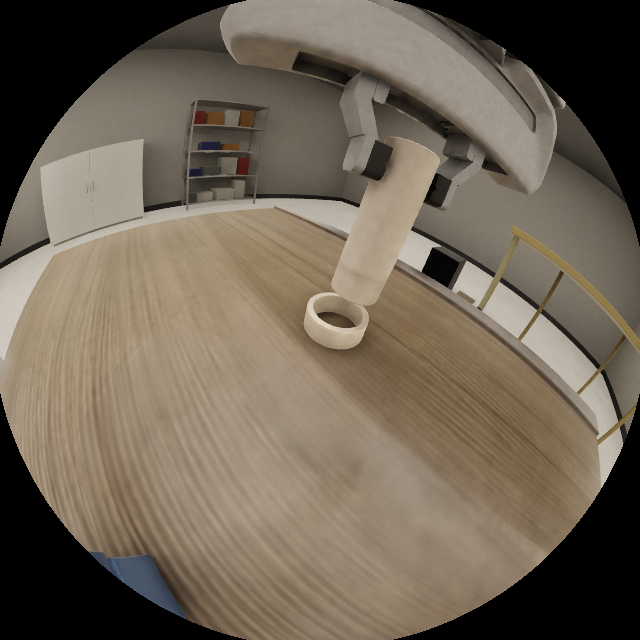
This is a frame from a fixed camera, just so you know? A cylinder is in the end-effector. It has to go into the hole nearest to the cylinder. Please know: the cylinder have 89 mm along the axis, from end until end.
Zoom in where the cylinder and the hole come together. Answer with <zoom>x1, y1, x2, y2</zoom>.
<zoom>150, 40, 480, 370</zoom>
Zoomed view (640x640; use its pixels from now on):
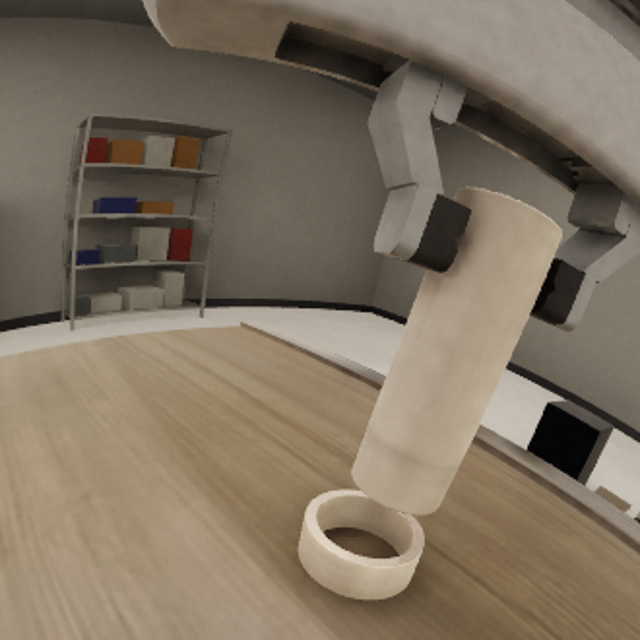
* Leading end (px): [395, 487]
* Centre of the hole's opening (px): [366, 524]
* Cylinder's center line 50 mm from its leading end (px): [460, 336]
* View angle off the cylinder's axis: 64.4°
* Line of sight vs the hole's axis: 55.8°
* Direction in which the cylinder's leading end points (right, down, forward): [-0.29, 0.76, 0.58]
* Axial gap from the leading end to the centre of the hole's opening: 15.1 mm
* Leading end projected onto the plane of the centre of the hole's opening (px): [382, 526]
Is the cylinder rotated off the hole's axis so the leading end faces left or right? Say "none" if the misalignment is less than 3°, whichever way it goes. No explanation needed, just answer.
Left
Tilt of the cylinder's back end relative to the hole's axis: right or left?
Right
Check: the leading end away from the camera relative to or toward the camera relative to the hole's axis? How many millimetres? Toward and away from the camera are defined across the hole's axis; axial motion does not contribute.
Away, 2.1 mm
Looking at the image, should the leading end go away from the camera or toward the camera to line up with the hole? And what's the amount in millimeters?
Toward, 2.1 mm
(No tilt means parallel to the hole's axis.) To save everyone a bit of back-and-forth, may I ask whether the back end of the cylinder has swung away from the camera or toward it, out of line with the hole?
Away
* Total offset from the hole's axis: 5.8 mm
